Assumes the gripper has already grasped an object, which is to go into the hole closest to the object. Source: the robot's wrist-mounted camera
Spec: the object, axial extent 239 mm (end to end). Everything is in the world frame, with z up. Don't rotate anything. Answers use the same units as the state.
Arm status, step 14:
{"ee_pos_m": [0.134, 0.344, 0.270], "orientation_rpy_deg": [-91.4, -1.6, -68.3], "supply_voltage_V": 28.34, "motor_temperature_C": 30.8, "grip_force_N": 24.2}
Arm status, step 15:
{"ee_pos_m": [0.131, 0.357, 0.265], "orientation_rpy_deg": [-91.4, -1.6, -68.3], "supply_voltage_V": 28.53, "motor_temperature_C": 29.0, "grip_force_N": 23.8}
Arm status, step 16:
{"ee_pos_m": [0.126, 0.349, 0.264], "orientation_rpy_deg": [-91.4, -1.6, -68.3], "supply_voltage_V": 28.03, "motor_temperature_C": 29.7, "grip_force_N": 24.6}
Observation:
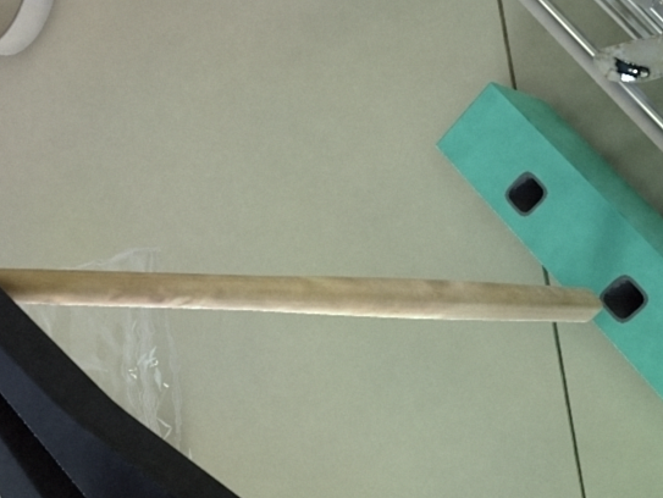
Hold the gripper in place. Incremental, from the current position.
[0.000, 0.000, 0.000]

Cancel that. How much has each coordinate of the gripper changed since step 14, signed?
[-0.008, 0.005, -0.006]

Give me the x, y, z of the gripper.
[0.126, 0.349, 0.264]
